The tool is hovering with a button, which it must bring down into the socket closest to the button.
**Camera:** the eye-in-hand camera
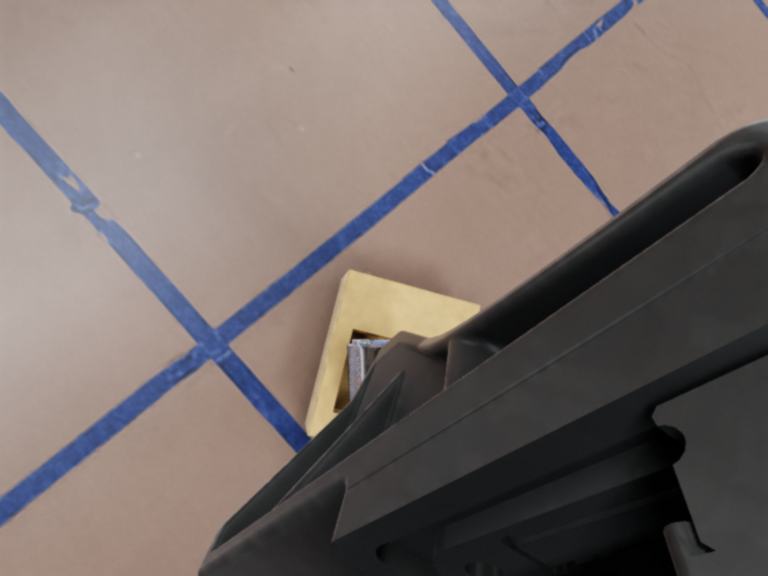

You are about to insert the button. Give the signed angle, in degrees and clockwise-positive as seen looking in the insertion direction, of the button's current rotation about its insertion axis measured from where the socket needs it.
-16°

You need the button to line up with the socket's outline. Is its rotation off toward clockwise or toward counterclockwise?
It's off toward counterclockwise.

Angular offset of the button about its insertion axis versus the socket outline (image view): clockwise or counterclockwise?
counterclockwise

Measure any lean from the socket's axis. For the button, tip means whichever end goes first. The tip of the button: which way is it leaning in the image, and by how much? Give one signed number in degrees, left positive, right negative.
7°

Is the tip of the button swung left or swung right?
It's swung left.
